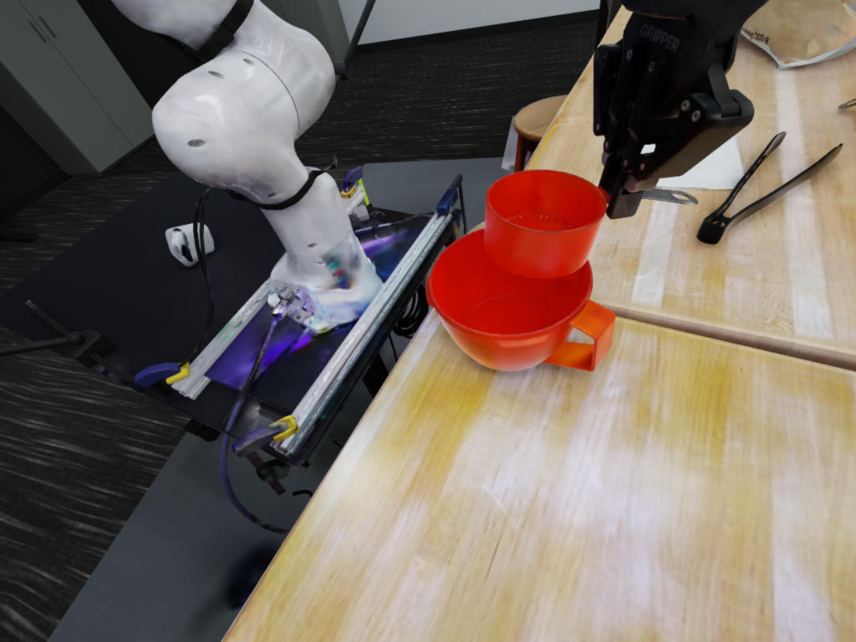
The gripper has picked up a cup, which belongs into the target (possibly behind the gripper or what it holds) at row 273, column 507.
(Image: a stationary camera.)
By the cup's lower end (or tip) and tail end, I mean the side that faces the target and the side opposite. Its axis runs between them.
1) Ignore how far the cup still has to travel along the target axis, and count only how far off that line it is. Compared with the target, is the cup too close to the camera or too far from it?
Too far

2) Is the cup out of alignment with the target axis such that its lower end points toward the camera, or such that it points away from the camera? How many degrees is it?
3° toward

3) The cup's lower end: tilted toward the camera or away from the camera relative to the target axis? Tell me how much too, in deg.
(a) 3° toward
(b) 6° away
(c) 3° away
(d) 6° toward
a

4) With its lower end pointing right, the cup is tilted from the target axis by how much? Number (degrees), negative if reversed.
-7

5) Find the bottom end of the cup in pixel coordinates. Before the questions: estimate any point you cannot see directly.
(535, 245)

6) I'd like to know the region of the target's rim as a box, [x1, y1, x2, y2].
[431, 225, 589, 334]

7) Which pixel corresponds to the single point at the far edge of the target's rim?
(509, 225)

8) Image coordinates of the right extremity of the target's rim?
(589, 271)

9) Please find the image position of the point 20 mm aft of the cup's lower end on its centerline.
(539, 225)

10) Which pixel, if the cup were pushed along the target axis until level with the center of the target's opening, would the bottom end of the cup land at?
(534, 260)

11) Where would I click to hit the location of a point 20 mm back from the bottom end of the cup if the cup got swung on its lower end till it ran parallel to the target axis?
(536, 225)
